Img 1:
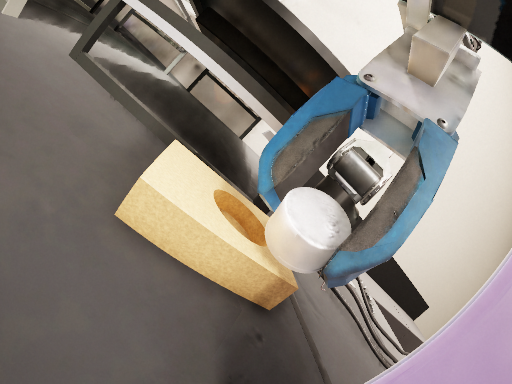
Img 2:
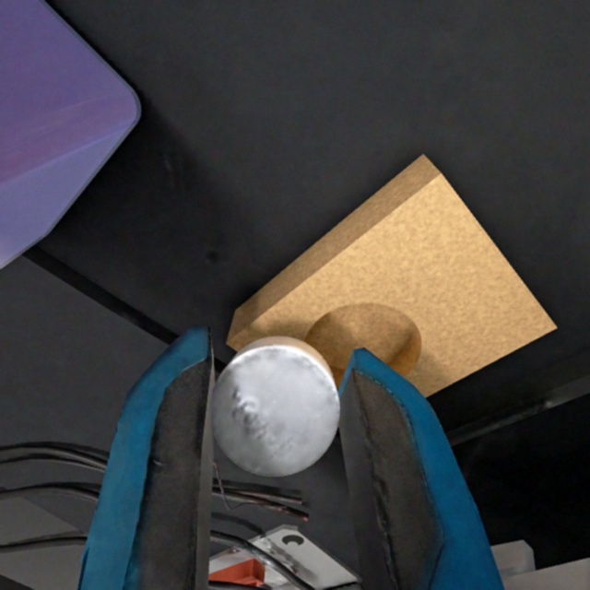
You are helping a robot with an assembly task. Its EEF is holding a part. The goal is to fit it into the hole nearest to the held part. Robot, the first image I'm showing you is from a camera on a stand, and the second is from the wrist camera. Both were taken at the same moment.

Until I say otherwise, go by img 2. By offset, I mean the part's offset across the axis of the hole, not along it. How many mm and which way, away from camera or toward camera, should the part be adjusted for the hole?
6.8 mm toward the camera.
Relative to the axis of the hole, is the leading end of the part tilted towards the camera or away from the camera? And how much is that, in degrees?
away, 35 degrees
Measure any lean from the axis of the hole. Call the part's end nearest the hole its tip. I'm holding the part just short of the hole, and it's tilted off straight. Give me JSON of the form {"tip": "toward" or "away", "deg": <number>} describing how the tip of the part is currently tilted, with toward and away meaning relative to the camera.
{"tip": "away", "deg": 35}
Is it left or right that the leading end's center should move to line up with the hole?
right
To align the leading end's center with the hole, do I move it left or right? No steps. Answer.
right
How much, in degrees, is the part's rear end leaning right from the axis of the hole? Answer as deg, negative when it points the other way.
3
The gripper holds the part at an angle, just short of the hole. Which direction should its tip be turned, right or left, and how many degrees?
Right, 3 degrees
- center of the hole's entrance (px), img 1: (242, 216)
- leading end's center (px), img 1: (298, 240)
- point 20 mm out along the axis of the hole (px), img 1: (267, 192)
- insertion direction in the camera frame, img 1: [-0.70, 0.69, 0.19]
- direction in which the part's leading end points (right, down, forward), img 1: [-0.33, 0.66, 0.68]
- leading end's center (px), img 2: (278, 393)
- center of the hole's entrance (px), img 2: (361, 350)
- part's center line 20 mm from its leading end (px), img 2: (274, 408)
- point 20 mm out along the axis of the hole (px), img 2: (367, 392)
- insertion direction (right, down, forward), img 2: [0.04, -0.55, 0.83]
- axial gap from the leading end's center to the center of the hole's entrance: 14.1 mm
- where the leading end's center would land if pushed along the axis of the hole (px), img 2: (280, 365)
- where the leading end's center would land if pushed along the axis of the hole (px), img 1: (280, 256)
